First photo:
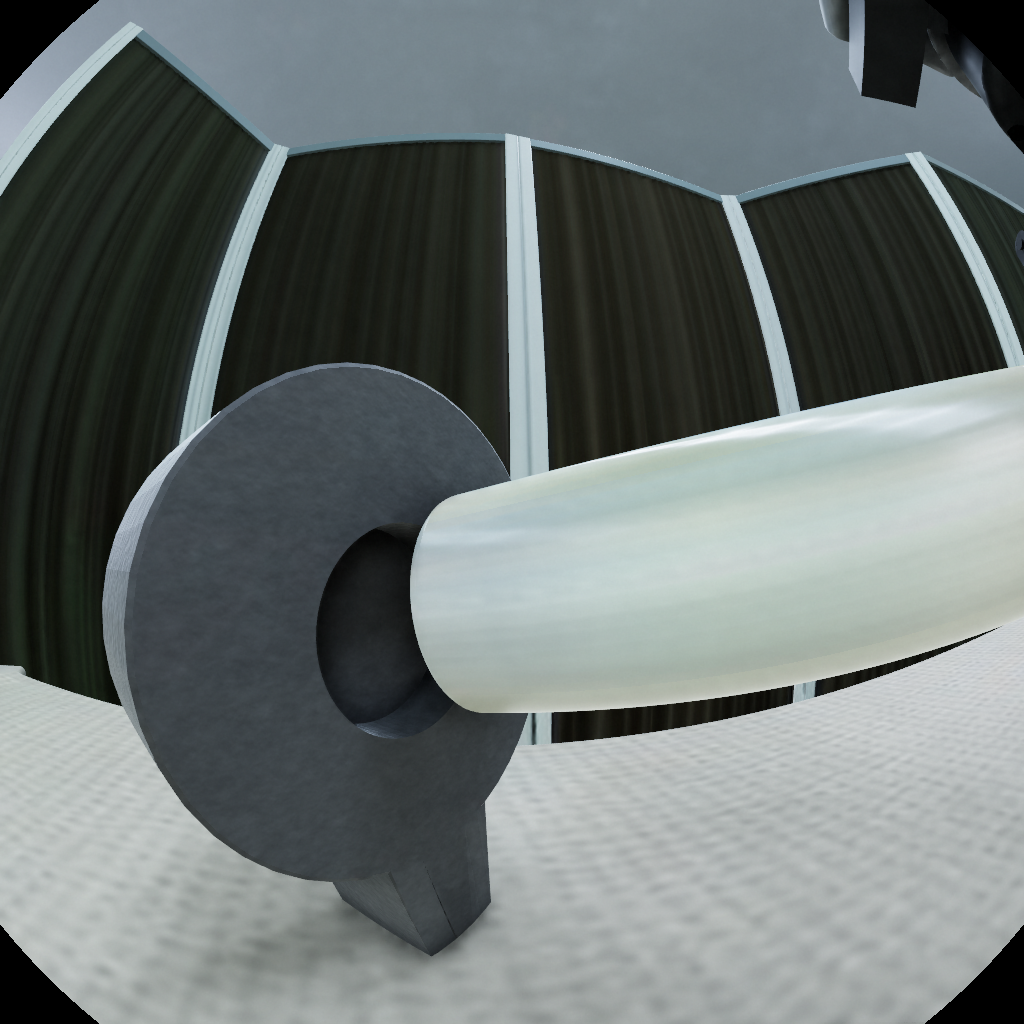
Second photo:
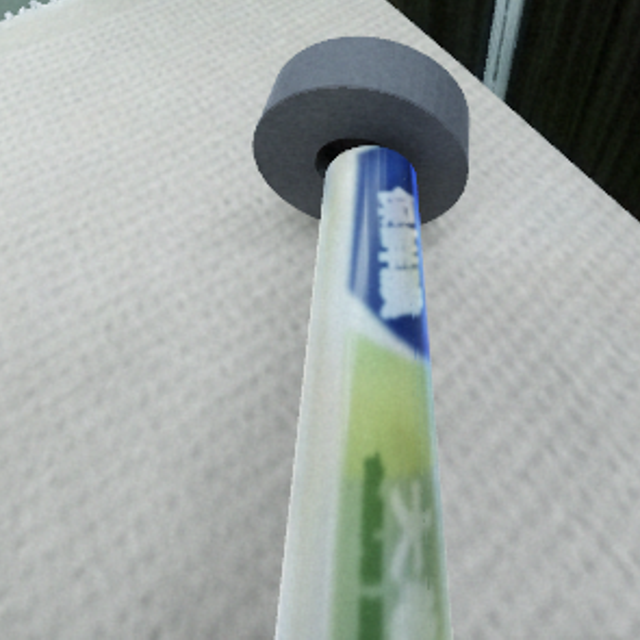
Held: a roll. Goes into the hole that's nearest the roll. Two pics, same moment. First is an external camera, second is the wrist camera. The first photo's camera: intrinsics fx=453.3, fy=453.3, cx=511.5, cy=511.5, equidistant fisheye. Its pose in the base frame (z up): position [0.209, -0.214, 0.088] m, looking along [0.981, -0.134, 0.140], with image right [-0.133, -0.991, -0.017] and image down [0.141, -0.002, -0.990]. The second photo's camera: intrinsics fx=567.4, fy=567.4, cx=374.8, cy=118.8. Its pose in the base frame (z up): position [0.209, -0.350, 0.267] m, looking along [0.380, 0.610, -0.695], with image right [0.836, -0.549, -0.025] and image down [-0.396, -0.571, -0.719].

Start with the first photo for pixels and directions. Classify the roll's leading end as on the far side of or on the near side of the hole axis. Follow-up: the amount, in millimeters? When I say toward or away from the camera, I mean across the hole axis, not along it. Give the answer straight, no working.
Far side, 6.2 mm
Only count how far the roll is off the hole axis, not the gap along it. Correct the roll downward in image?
Yes
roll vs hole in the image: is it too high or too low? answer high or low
high
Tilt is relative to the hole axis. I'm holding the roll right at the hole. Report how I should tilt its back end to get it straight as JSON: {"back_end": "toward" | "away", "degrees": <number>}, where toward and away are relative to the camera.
{"back_end": "toward", "degrees": 7}
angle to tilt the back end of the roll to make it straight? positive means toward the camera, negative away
+7°
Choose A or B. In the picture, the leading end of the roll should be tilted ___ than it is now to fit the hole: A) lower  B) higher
B
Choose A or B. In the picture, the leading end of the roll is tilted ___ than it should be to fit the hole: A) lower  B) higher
A
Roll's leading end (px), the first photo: x=473, y=603
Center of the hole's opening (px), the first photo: x=409, y=631
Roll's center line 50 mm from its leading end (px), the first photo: x=775, y=553
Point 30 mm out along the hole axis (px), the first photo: x=563, y=645
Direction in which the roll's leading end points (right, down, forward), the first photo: [-0.89, 0.20, 0.41]
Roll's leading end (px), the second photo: x=370, y=178
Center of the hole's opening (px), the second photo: x=358, y=168
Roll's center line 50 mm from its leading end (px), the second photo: x=369, y=276
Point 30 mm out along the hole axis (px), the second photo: x=346, y=224
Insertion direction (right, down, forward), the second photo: [0.14, -0.69, 0.71]
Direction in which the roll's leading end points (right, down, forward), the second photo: [0.00, -0.60, 0.80]
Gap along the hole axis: 9.1 mm
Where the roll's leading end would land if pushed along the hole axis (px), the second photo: x=373, y=162
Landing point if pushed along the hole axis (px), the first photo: x=435, y=602
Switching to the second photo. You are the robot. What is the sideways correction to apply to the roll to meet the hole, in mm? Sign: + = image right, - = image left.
-6.0 mm
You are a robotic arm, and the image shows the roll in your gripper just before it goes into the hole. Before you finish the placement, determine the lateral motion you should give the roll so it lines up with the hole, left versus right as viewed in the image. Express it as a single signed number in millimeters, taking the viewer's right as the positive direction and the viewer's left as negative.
-6.0 mm
